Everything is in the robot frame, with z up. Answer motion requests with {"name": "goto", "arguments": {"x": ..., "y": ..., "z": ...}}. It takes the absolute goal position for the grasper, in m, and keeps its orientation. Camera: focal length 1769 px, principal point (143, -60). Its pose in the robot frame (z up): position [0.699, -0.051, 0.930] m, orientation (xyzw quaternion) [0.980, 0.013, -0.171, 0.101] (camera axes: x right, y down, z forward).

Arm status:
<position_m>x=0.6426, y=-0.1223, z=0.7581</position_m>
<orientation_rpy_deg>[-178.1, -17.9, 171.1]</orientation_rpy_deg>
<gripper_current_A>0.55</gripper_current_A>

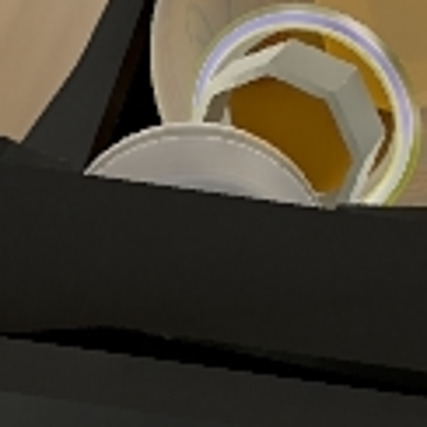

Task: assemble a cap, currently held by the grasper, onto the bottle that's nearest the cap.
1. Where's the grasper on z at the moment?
0.7581 m
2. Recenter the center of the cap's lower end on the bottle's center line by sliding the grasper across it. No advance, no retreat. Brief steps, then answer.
Now at x=0.6426, y=-0.1223, z=0.7581
Move by x=-0.0002, y=0.0007, z=0.0000
x: 0.6426 - 0.0002 = 0.6424
y: -0.1223 + 0.0007 = -0.1216
z: 0.7581 + 0.0000 = 0.7581
Answer: {"name": "goto", "arguments": {"x": 0.6424, "y": -0.1216, "z": 0.7581}}
